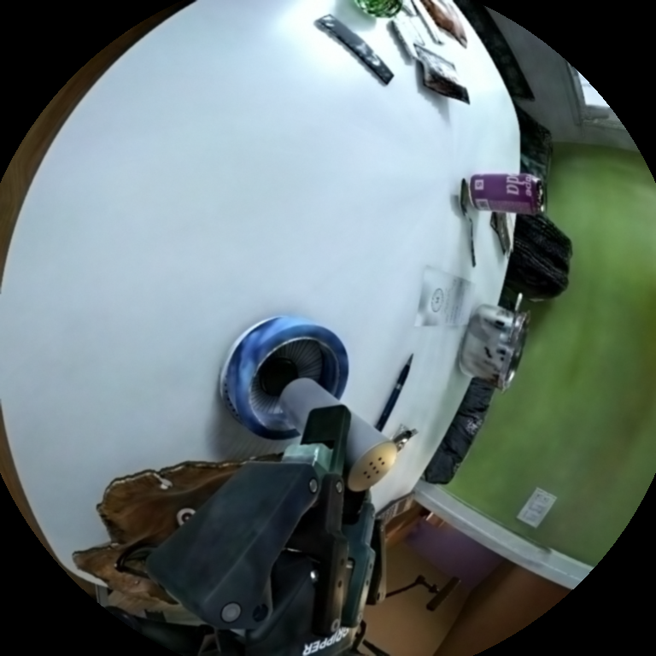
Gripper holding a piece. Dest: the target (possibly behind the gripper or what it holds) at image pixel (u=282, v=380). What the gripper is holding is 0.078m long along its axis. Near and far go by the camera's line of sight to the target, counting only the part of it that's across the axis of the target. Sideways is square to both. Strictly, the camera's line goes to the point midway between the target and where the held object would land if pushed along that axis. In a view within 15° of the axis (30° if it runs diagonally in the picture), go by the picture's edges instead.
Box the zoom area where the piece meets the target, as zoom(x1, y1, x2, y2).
zoom(210, 320, 380, 490)
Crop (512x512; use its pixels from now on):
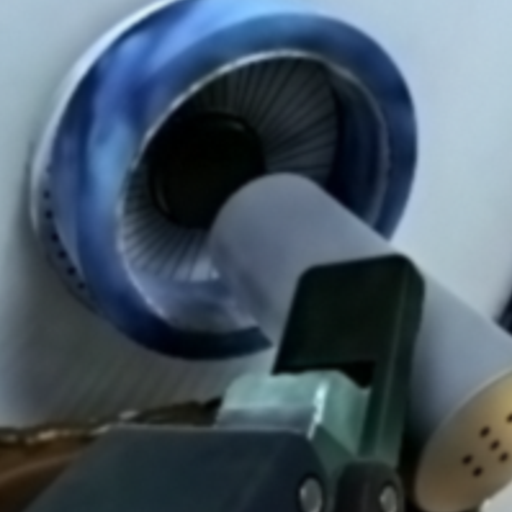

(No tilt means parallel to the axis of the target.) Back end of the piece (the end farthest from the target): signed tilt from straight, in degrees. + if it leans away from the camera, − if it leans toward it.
-5°

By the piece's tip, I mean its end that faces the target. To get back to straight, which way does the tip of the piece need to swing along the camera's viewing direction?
Toward the camera

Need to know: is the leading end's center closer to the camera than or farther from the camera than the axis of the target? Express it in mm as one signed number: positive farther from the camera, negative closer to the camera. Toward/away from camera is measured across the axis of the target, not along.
4.2

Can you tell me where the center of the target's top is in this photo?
(218, 182)

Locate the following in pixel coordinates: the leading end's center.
(271, 235)

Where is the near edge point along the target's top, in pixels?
(183, 147)

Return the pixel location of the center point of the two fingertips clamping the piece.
(401, 321)

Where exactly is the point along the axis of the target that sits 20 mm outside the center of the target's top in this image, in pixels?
(257, 219)

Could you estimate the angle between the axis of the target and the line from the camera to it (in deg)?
38°

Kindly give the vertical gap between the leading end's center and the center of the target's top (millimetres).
22.7 mm

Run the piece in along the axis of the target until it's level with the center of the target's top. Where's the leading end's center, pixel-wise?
(227, 192)

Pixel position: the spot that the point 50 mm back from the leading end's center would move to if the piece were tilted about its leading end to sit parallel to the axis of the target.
(408, 358)
